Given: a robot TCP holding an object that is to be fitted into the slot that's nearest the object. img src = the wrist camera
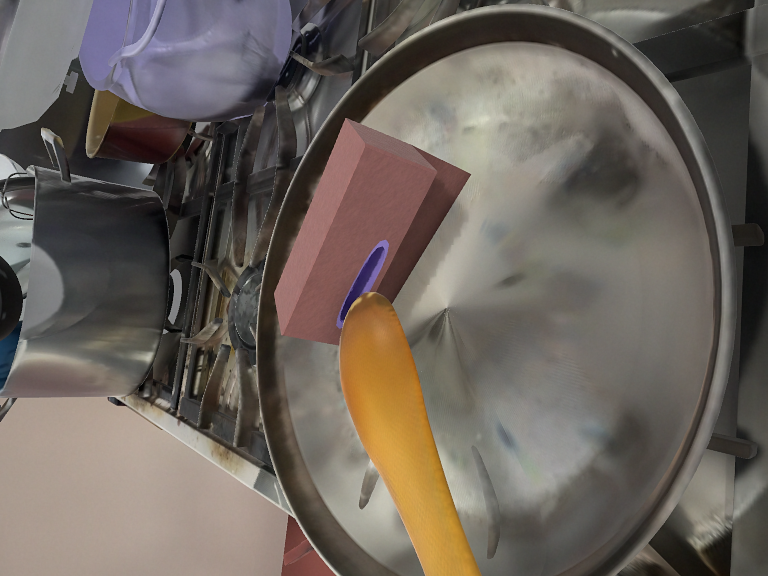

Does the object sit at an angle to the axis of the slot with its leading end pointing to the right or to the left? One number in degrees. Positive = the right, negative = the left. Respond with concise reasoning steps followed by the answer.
Leading end at [351, 310]
50 mm back along its center line: [383, 394]
If it were straight, that would be at [382, 393]
The difference has a component of 0.3 px to the right
At about 2.83 px/mm, that's 0.3 / 2.83 = 0.1 mm
Its tail end leans asin(0.1 / 50) = 0° that way
So: 0

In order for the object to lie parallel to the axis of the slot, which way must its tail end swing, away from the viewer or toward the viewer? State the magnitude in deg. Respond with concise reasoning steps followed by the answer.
Leading end at [351, 310]
50 mm back along its center line: [383, 394]
If it were straight, that would be at [382, 393]
The difference has a component of 0.9 px away from the viewer
At about 1.88 px/mm, that's 0.9 / 1.88 = 0.5 mm
Its tail end leans asin(0.5 / 50) = 1° that way, so its leading end points toward the viewer
So: Toward, 1 degree

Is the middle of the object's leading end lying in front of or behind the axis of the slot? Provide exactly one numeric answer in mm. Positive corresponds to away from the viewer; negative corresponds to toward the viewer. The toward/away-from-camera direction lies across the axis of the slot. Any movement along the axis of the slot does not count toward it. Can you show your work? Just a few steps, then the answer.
Leading end at [351, 310], slot at [362, 286]
Gap along the axis ≈ 8.4 mm
Pushed straight in, it lands at [346, 299]
Its miss has a component of 6.8 px away from the viewer
Scale that way ≈ 1.79 px/mm
Offset = 6.8 / 1.79 = 3.8 mm
So: 3.8
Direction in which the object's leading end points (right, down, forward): [-0.28, -0.56, 0.78]
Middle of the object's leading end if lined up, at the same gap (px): [366, 296]
